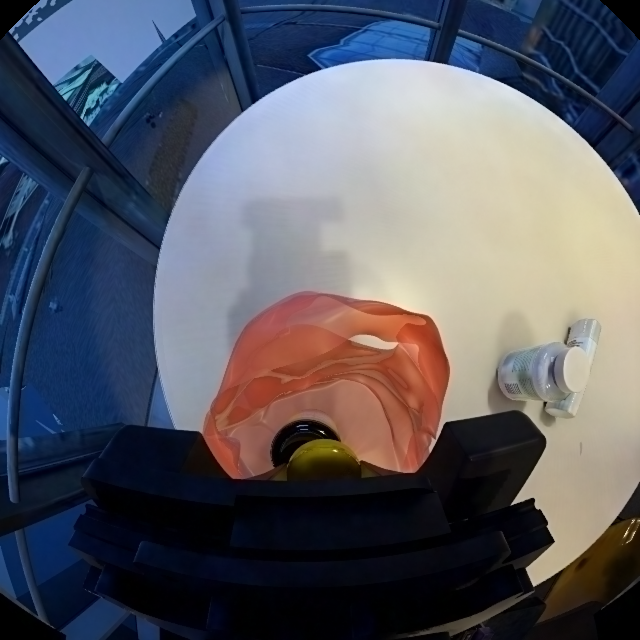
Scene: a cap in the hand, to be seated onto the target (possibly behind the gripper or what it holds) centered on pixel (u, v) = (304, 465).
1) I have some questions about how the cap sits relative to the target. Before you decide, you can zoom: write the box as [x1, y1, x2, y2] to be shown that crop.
[250, 390, 420, 560]
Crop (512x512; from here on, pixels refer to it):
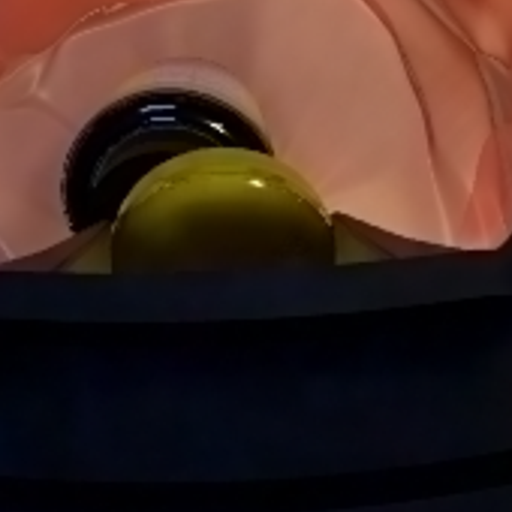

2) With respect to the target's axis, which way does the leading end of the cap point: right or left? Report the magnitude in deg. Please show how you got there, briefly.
Leading end at [222, 246]
10 mm back along its center line: [223, 271]
If it were straight, that would be at [222, 264]
The difference has a component of 1.6 px right
At about 5.87 px/mm, that's 1.6 / 5.87 = 0.3 mm
Its back end leans asin(0.3 / 10) = 2° that way, so its leading end points left
Answer: 2 degrees left

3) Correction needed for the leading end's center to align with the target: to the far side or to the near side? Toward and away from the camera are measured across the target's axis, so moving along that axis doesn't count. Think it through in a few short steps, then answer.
Leading end at [222, 246], target at [163, 227]
Gap along the axis ≈ 13.2 mm
Pushed straight on, it lands at [222, 226]
Its miss has a component of 6.1 px to the near side
Scale that way ≈ 4.71 px/mm
Offset = 6.1 / 4.71 = 1.3 mm
Answer: far side

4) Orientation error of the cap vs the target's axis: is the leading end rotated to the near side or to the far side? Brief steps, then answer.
Leading end at [222, 246]
10 mm back along its center line: [223, 271]
If it were straight, that would be at [222, 264]
The difference has a component of 7.0 px to the far side
At about 5.29 px/mm, that's 7.0 / 5.29 = 1.3 mm
Its back end leans asin(1.3 / 10) = 7° that way, so its leading end points to the near side
Answer: near side
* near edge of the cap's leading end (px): [234, 147]
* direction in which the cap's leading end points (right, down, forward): [0.00, 0.07, 1.00]
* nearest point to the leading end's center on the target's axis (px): [159, 246]
